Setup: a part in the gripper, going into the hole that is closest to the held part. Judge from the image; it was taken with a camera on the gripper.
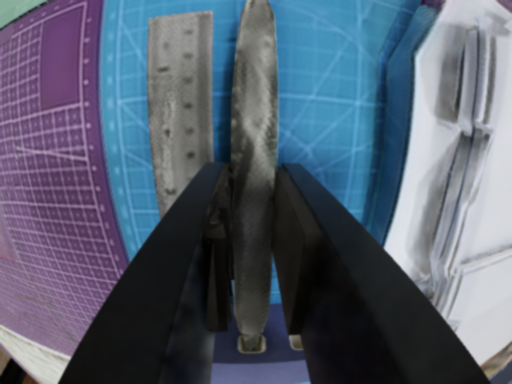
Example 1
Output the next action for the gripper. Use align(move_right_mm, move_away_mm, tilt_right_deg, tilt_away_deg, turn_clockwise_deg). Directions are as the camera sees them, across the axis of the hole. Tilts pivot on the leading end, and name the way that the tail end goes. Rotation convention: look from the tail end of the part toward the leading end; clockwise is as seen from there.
align(0.3, 4.5, 0, -7, 0)
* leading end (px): (251, 350)
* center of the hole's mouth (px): (251, 343)
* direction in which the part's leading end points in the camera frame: [-0.02, 0.97, 0.25]

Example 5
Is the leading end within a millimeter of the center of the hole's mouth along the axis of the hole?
yes
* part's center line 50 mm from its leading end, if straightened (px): (251, 277)
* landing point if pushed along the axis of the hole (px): (251, 351)
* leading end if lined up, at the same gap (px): (251, 343)
